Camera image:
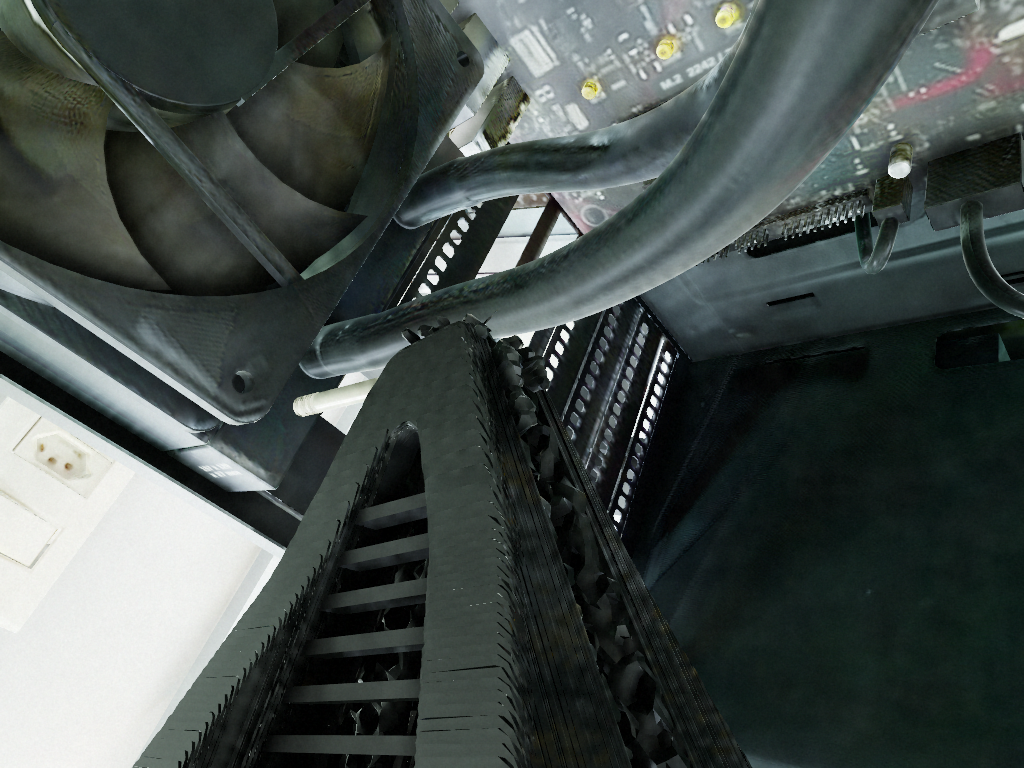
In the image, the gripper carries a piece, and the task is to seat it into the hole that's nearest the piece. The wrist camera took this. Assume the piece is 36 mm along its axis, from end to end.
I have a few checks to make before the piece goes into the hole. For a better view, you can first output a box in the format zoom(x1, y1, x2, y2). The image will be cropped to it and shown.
zoom(210, 310, 410, 510)
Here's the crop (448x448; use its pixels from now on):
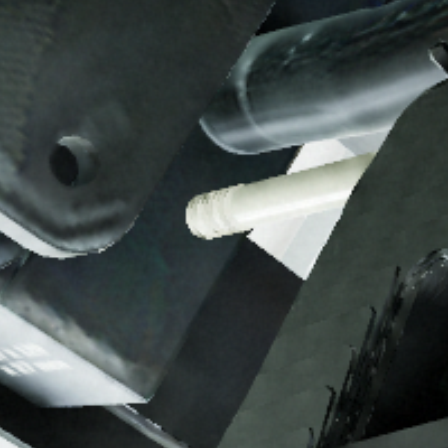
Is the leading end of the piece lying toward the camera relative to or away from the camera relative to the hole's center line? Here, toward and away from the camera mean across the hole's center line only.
away
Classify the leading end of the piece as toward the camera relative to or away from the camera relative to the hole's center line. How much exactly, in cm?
away, 0.2 cm
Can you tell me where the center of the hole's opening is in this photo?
(74, 161)
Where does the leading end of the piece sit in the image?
(202, 217)
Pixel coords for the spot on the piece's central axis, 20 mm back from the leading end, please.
(349, 181)
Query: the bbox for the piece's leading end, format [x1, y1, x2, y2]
[182, 195, 222, 239]
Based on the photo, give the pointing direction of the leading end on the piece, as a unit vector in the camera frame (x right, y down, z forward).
[-0.71, 0.15, 0.69]
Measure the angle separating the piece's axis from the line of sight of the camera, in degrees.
30°
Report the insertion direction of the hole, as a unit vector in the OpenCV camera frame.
[-0.70, 0.14, 0.70]
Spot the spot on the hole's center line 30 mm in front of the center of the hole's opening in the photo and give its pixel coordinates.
(262, 102)
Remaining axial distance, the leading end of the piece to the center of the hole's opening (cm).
1.4 cm
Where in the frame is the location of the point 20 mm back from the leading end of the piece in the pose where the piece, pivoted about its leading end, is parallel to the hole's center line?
(345, 184)
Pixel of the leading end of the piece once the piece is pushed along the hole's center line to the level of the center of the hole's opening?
(118, 236)
